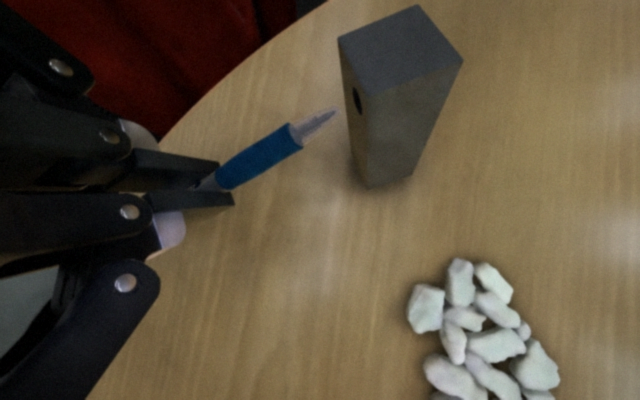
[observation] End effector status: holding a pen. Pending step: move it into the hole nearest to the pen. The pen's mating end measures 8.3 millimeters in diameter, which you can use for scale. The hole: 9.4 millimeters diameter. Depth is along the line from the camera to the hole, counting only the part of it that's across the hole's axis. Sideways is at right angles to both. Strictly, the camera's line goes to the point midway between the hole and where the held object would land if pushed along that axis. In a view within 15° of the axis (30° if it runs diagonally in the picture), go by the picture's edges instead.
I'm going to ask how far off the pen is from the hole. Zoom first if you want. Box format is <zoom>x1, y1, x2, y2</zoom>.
<zoom>200, 20, 370, 190</zoom>
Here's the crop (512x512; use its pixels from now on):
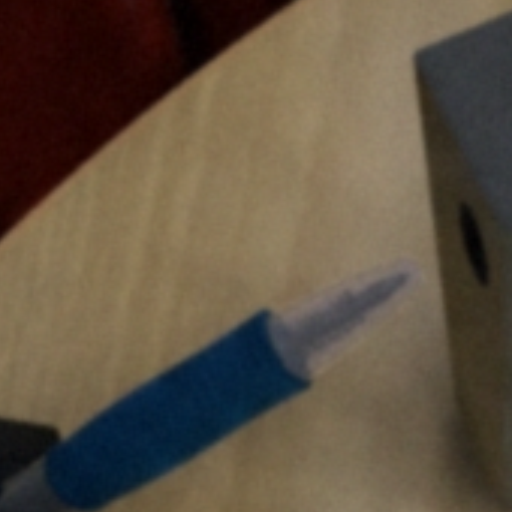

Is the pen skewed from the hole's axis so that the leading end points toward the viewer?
yes

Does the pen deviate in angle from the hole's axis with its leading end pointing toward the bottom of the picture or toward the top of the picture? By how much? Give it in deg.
11° up

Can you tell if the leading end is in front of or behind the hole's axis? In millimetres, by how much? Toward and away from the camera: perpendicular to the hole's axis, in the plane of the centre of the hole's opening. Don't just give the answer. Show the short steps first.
Leading end at (418, 268), hole at (473, 245)
Gap along the axis ≈ 6.5 mm
Pushed straight in, it lands at (473, 247)
Its miss has a component of 0.4 px away from the viewer
Scale that way ≈ 1.93 px/mm
Offset = 0.4 / 1.93 = 0.2 mm
=> 0.2 mm behind

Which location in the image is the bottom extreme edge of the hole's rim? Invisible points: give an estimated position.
(485, 288)

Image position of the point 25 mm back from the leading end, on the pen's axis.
(247, 375)

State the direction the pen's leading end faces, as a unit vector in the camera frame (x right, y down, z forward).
[0.84, -0.38, -0.39]

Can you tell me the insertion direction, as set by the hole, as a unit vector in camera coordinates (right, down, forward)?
[0.94, -0.33, -0.08]
